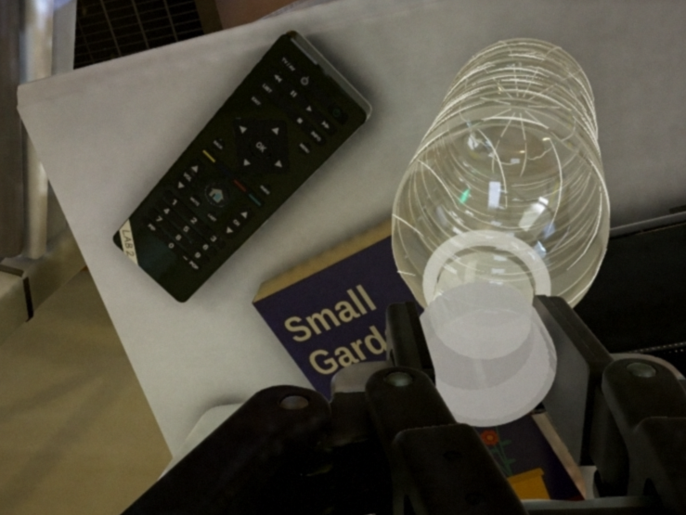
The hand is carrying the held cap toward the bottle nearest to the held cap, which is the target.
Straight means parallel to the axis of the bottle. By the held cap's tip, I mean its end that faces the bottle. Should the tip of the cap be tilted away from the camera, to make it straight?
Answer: No

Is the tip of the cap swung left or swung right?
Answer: It's swung left.
